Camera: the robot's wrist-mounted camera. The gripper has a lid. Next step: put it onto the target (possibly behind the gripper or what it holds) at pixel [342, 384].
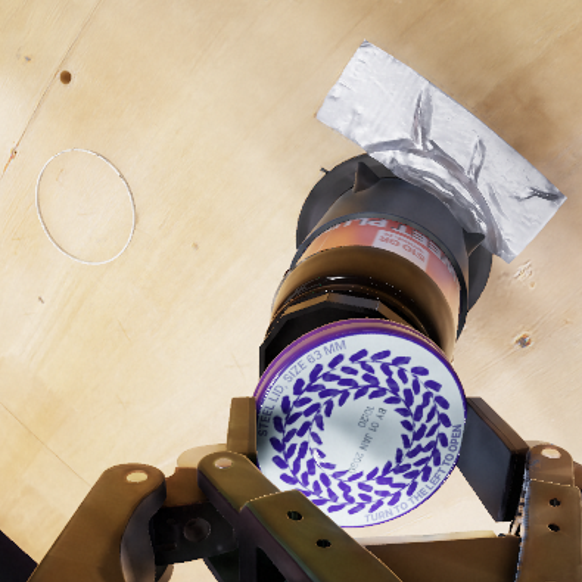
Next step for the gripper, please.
Tilt the lid's rear end 17° left and 17° away from the camera, pivoting on its leading end. Move the lid 9.2 mm left and 0.5 mm towards the camera. Then guide it straight on.
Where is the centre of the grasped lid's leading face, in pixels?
(358, 425)
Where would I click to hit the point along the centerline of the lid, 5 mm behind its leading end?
(361, 433)
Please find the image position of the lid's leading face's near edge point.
(385, 319)
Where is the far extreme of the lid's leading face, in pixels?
(332, 516)
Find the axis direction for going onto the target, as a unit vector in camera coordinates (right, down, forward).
[0.37, -0.52, 0.77]
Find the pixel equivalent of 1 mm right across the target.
3.1
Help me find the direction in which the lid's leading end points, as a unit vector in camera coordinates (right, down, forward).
[0.02, -0.35, 0.94]
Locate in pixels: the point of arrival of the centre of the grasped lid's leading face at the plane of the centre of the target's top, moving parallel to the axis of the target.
(368, 395)
